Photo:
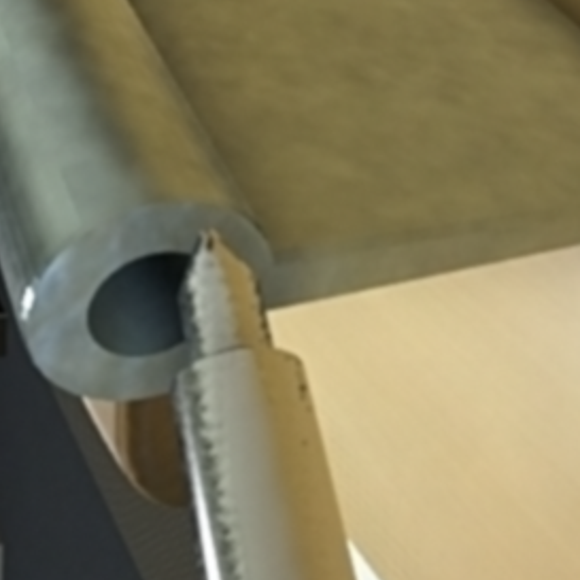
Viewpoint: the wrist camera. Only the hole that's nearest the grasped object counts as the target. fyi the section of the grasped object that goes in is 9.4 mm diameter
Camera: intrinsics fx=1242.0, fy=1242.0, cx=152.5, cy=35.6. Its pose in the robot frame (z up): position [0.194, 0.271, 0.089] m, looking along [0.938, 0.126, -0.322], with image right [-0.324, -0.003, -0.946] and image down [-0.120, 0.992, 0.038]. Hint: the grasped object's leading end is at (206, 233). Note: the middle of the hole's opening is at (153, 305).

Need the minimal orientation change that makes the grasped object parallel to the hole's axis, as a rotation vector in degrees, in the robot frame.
[-2, -6, 18]
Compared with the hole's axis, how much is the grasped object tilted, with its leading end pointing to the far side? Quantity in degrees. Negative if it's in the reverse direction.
-13
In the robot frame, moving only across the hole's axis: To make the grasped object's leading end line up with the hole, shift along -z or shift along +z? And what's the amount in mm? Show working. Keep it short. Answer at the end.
Move right ≈ -6.1 mm, along [-0.18, -0.43, -0.89]
Move to the far side ≈ 7.3 mm, along [0.35, 0.82, -0.46]
z: -6.1 × -0.89 + 7.3 × -0.46 = 2.1 mm
Answer: 2.1 mm +z
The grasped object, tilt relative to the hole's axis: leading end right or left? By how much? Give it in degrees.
13 degrees right
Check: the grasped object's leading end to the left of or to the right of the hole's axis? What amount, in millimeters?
6.1 mm right
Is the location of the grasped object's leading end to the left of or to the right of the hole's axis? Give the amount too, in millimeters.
6.1 mm right
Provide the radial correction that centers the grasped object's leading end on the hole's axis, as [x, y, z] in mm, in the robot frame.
[3.6, 8.6, 2.1]
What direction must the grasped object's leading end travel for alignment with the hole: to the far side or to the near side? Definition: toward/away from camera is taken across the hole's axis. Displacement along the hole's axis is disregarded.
far side
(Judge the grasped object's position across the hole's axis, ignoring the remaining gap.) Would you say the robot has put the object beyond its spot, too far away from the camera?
No
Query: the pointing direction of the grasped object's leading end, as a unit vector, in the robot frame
[0.75, -0.65, -0.11]
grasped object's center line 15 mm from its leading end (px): (245, 422)
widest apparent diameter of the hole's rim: 138 px
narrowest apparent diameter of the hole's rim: 96 px
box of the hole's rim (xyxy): [87, 251, 217, 356]
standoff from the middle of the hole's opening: 2.9 mm
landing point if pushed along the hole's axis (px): (194, 209)
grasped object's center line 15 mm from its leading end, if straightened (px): (283, 378)
